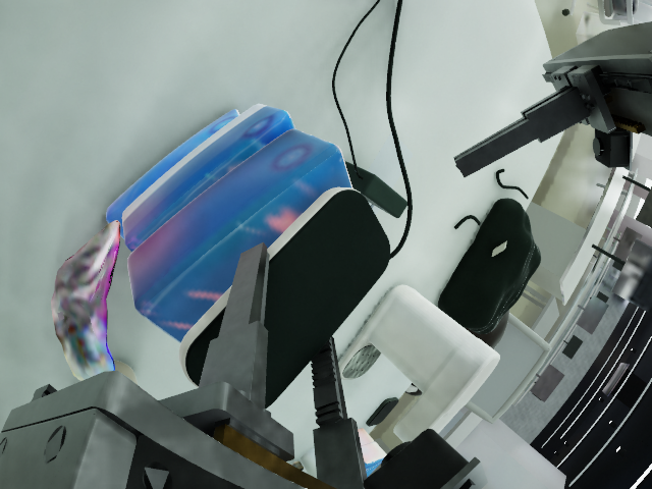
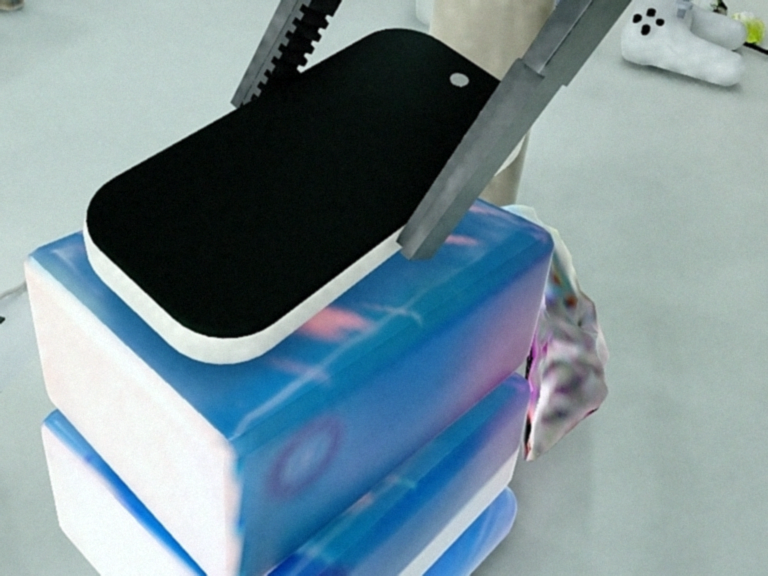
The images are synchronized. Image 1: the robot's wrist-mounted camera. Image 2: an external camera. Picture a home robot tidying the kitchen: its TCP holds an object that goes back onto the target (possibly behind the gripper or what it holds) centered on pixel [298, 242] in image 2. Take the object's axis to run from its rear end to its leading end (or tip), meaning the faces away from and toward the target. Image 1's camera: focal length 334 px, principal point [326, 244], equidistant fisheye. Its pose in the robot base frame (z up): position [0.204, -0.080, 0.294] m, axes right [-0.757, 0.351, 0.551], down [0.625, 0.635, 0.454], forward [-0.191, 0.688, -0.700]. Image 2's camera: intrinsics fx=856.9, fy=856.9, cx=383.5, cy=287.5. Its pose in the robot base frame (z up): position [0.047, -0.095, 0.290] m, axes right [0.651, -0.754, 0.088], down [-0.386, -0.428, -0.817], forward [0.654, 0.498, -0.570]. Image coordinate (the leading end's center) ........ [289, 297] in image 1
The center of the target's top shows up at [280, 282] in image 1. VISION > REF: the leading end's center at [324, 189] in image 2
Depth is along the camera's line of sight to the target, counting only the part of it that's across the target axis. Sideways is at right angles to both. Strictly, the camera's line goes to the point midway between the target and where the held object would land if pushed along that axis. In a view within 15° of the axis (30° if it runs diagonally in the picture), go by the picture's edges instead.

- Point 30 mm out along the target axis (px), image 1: [307, 313]
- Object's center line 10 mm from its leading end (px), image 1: [299, 302]
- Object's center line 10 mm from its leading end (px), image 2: [327, 163]
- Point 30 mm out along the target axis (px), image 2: [302, 149]
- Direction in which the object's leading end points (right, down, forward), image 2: [-0.13, 0.60, 0.79]
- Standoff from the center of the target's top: 20.2 mm
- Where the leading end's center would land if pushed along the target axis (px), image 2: [320, 251]
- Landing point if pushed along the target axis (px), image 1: [272, 276]

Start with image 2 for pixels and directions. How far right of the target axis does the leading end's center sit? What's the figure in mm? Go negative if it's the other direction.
+6.5

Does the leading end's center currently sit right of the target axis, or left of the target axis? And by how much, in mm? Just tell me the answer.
6.5 mm right

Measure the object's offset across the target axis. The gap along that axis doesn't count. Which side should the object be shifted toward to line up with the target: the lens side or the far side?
the far side

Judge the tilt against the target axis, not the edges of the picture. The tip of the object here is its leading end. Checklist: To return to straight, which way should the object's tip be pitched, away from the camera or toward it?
The tip should be pitched 18° toward the camera.

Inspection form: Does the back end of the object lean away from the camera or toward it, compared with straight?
The back end leans 18° toward the camera.

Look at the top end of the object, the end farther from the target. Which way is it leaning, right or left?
Right

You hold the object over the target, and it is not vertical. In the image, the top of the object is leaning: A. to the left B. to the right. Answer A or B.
B
